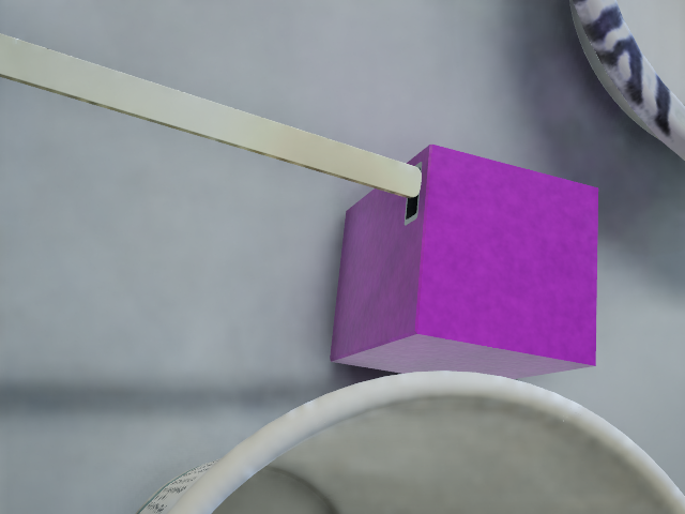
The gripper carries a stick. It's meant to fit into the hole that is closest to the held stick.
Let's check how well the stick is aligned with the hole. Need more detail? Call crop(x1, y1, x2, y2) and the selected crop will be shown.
crop(330, 80, 550, 300)
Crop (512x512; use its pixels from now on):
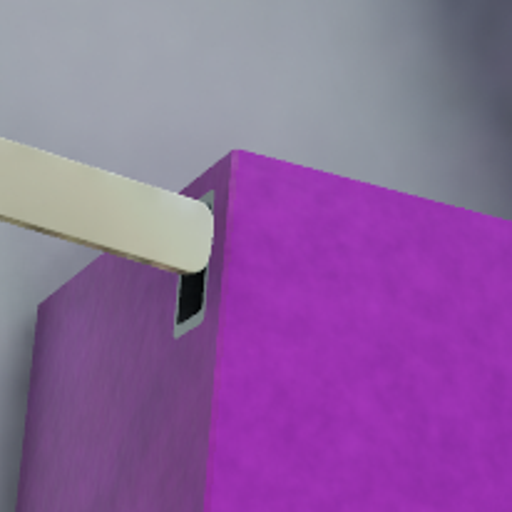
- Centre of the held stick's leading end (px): [208, 243]
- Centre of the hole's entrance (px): [193, 264]
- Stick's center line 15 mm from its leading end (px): [63, 198]
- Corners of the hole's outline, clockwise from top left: [185, 220], [211, 201], [202, 310], [176, 326]
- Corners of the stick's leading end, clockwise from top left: [208, 210], [217, 207], [208, 277], [199, 279]
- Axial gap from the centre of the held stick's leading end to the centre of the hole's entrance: 3.0 mm
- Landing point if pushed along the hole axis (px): [238, 250]
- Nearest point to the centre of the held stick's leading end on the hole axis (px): [165, 257]
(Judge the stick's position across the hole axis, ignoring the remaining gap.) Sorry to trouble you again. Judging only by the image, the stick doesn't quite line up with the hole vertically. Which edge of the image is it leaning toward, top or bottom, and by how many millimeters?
Top, 2.2 mm
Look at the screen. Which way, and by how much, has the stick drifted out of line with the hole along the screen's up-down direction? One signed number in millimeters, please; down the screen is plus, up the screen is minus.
-2.2 mm
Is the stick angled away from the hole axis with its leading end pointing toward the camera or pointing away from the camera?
Away
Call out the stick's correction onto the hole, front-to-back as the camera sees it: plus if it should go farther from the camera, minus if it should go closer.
+9.7 mm
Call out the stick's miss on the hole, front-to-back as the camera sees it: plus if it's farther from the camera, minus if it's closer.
-9.7 mm
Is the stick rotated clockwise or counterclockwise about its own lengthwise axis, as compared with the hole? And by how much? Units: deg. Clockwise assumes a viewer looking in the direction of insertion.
Clockwise, 5°
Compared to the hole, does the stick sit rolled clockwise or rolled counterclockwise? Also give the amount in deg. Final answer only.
Clockwise, 5°
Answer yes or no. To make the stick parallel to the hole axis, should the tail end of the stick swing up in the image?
No
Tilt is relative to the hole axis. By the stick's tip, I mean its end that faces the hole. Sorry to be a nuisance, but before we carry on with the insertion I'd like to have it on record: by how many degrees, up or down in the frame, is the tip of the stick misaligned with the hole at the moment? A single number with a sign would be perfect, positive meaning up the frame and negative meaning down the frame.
-3°
